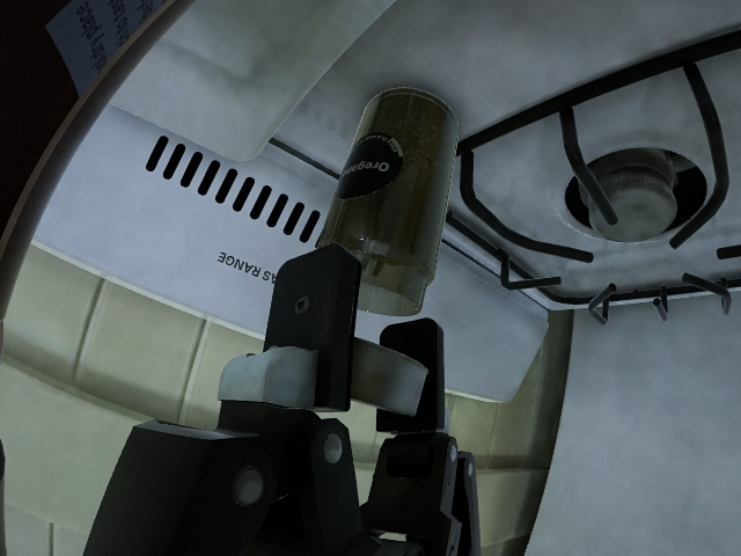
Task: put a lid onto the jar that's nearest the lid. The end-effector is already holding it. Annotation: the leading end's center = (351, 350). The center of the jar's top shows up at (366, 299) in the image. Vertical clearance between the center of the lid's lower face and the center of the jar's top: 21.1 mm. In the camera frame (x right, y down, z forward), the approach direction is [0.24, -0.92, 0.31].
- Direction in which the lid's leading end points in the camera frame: [0.28, -0.89, 0.35]
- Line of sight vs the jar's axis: 76°
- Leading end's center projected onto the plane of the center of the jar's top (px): (369, 282)
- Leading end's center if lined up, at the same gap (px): (351, 356)
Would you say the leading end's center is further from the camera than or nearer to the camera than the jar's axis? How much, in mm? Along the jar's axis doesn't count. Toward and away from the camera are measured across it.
Nearer, 20.5 mm
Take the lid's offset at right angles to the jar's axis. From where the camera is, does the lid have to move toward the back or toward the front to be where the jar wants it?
back
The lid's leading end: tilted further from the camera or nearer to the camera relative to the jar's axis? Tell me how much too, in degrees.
Further, 3°
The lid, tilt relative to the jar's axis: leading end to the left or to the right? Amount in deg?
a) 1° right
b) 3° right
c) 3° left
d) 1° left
b
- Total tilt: 4°
